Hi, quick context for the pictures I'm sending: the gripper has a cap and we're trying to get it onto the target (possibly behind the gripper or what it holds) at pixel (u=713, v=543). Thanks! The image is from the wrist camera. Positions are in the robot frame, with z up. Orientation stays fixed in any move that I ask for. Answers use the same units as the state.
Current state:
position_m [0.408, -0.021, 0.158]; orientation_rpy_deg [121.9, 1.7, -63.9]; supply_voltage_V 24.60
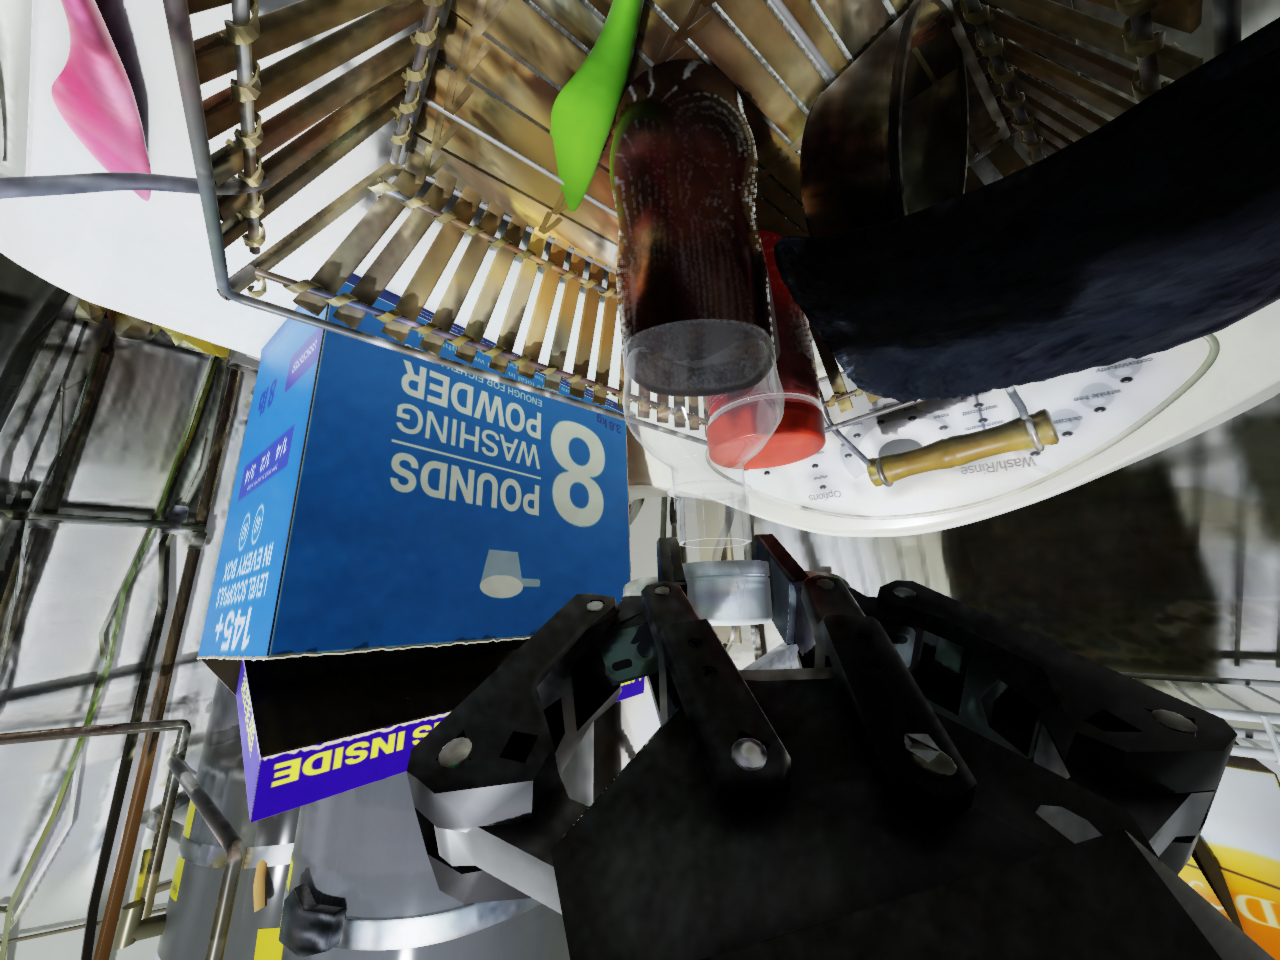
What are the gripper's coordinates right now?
[0.408, -0.021, 0.158]
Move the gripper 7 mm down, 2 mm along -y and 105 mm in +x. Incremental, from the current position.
[0.105, -0.002, -0.007]
